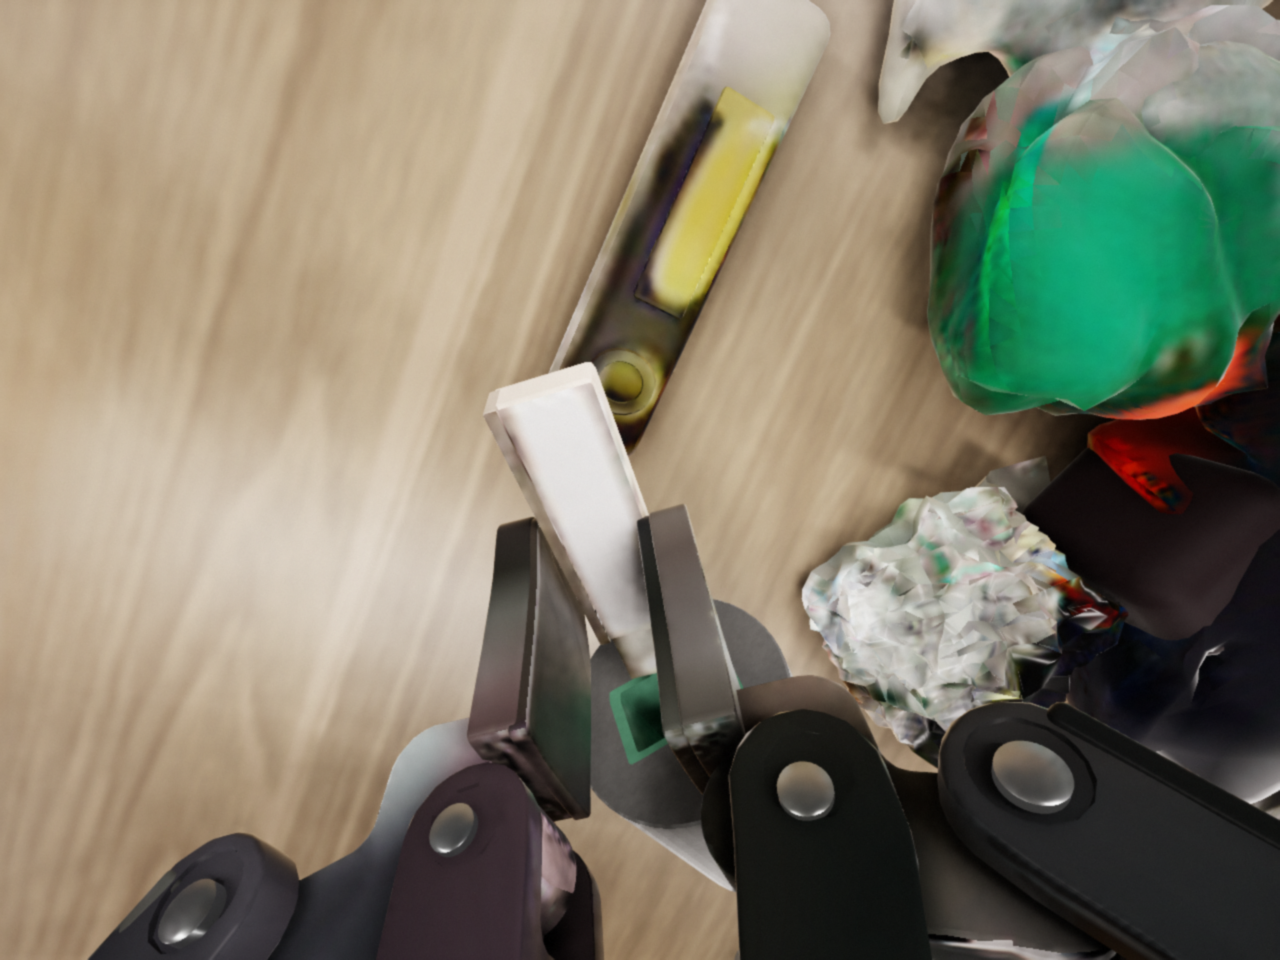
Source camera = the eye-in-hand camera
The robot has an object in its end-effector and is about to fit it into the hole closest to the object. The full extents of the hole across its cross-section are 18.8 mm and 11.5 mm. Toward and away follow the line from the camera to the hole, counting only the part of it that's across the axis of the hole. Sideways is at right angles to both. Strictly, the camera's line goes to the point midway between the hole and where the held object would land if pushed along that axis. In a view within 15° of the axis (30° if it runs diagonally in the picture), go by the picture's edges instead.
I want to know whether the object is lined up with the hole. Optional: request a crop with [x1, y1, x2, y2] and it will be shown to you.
[420, 410, 830, 820]
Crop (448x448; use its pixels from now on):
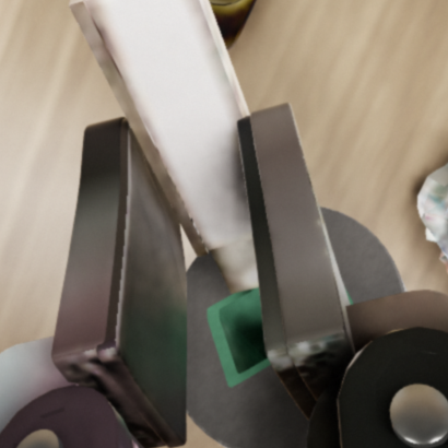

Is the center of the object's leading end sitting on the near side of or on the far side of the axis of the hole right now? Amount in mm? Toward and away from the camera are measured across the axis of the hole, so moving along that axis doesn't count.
Far side, 6.3 mm

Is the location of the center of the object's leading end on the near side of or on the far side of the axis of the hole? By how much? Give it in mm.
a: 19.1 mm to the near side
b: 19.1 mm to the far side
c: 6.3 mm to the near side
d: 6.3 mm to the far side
d

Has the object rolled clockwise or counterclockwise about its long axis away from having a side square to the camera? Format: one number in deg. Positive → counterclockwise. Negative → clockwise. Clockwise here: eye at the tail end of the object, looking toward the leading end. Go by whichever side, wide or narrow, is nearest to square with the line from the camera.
-13

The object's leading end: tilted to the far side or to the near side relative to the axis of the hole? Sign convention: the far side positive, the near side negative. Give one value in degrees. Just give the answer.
-5

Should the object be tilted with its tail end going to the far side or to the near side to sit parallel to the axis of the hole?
Near side

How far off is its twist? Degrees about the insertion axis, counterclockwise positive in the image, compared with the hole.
-12

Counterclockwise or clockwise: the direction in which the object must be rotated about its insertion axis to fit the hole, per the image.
counterclockwise

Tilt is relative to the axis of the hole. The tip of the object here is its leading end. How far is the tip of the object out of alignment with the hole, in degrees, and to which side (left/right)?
9 degrees, left
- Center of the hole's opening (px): x=278, y=313
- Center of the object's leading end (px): x=262, y=275
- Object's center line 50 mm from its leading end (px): x=157, y=29
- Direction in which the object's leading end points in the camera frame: [0.28, 0.78, 0.57]
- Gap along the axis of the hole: 1.2 mm
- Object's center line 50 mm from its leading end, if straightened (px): x=113, y=80
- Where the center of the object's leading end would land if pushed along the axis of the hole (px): x=265, y=278
